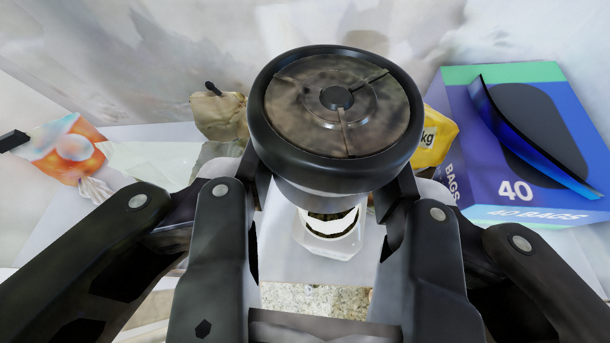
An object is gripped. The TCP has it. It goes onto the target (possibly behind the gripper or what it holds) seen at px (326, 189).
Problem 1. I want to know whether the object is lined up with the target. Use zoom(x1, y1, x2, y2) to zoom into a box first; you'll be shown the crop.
zoom(230, 70, 430, 270)
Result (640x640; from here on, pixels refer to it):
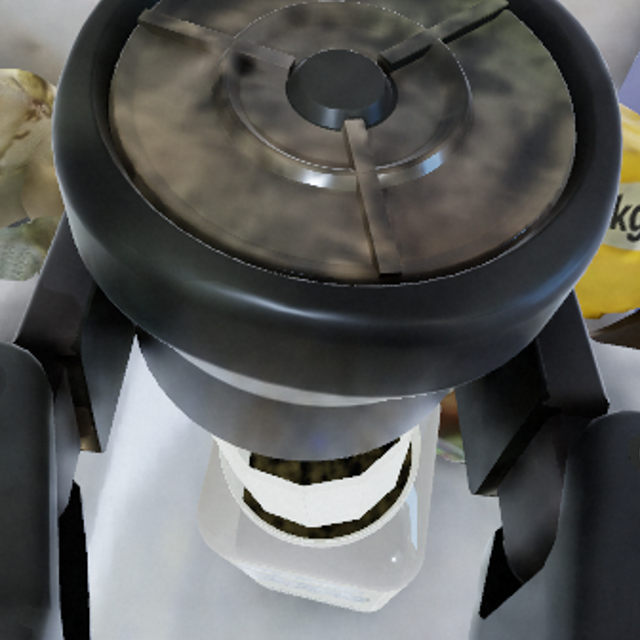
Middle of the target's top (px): [310, 381]
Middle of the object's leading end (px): [300, 300]
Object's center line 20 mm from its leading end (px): [318, 209]
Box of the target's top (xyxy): [201, 284, 421, 491]
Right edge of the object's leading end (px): [463, 294]
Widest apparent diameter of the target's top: 221 px
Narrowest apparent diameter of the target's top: 205 px
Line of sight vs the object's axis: 32 degrees
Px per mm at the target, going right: 5.4
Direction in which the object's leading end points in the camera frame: [-0.02, 0.48, 0.88]
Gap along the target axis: 0.0326 m
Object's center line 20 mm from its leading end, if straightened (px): [290, 216]
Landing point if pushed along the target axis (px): [309, 383]
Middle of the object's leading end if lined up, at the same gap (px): [300, 297]
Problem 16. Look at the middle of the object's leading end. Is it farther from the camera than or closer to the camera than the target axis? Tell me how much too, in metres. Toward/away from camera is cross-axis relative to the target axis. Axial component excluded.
0.0004 m closer
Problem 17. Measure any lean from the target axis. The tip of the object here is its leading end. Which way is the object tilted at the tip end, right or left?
Left
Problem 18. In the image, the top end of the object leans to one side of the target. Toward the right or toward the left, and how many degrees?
Toward the right, 9°
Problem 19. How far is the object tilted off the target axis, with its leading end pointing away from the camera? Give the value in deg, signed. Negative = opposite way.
-2
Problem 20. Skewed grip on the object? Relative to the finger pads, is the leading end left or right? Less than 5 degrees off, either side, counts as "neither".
neither
